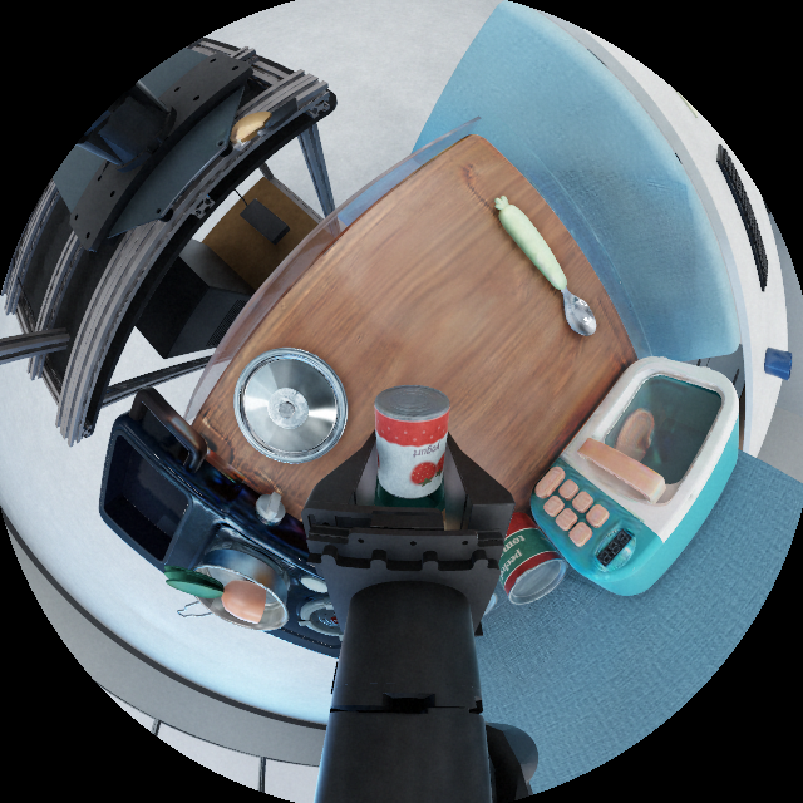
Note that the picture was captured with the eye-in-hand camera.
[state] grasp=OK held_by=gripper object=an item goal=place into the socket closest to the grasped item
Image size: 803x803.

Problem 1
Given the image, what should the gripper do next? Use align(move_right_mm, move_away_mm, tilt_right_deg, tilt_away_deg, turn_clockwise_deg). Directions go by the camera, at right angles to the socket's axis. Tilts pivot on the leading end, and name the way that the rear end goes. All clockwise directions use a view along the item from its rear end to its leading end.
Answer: align(0.6, -3.0, -1, -3, 0)

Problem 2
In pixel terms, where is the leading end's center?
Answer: x=410, y=476

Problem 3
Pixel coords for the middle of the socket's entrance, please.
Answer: x=411, y=488

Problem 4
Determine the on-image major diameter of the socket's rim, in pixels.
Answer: 67

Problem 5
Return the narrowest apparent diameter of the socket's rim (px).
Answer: 49

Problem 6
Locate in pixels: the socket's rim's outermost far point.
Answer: x=411, y=465

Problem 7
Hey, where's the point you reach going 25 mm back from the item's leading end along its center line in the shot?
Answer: x=411, y=448

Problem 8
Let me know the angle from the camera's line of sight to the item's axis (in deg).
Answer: 48

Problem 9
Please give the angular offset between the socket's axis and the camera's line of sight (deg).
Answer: 42

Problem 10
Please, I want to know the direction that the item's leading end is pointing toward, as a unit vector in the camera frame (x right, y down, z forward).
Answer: [-0.01, 0.89, 0.45]

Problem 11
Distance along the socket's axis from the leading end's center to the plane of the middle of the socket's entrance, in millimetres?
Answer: 9 mm

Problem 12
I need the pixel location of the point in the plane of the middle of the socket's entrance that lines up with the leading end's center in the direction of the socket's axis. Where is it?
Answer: x=410, y=485

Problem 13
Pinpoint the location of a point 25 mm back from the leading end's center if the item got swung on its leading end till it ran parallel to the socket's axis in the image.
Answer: x=410, y=449
